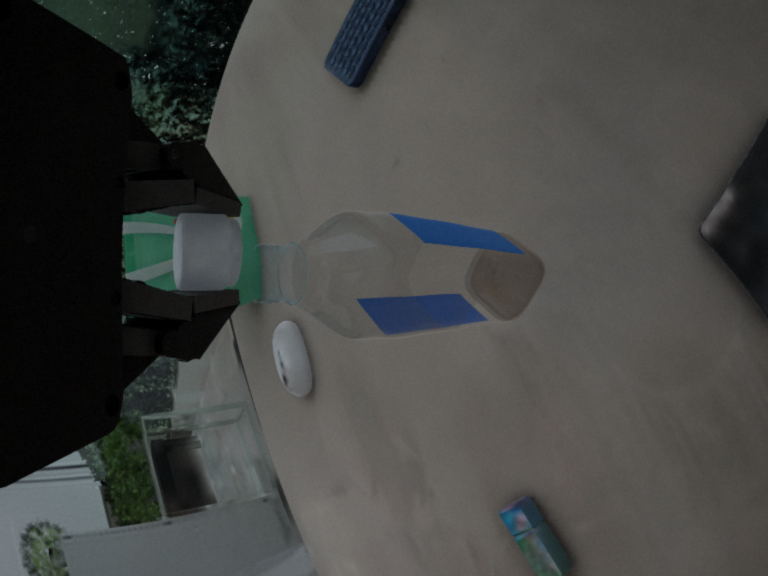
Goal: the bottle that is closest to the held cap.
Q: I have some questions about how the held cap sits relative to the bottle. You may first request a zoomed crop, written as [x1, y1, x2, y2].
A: [140, 150, 330, 340]
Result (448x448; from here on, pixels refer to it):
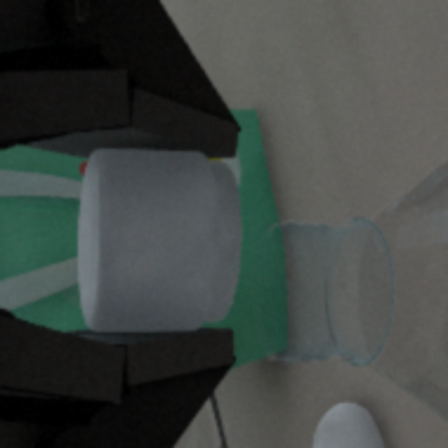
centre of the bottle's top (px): x=280, y=291
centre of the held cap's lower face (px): x=218, y=241
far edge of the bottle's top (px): x=256, y=289
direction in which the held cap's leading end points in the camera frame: [0.78, -0.02, 0.63]
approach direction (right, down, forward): [0.76, -0.02, 0.64]
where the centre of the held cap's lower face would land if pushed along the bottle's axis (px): x=279, y=242
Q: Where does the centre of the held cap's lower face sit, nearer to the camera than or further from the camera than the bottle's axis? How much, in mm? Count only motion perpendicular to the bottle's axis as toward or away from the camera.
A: 1.4 mm further
